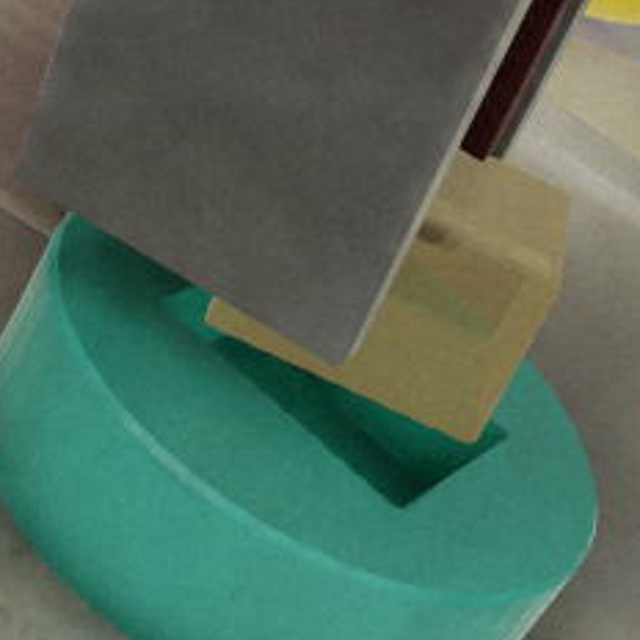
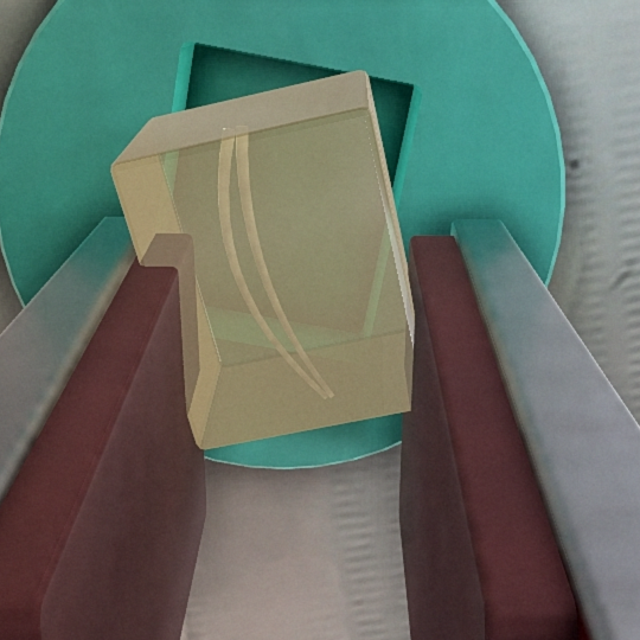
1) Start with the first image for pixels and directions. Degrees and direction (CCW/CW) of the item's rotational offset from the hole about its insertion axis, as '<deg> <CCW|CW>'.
23 CCW
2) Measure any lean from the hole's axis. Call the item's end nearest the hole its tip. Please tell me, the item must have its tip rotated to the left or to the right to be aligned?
To the left.
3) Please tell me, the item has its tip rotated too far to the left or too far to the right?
Too far to the right.
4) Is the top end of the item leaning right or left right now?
Left
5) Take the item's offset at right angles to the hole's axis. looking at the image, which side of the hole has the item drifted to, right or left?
left
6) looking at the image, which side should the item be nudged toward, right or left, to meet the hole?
right
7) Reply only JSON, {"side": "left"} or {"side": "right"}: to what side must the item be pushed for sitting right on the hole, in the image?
{"side": "right"}
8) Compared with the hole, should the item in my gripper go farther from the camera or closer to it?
It should go farther from the camera.
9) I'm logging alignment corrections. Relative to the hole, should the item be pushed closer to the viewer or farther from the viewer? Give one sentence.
It should be pushed farther from the viewer.
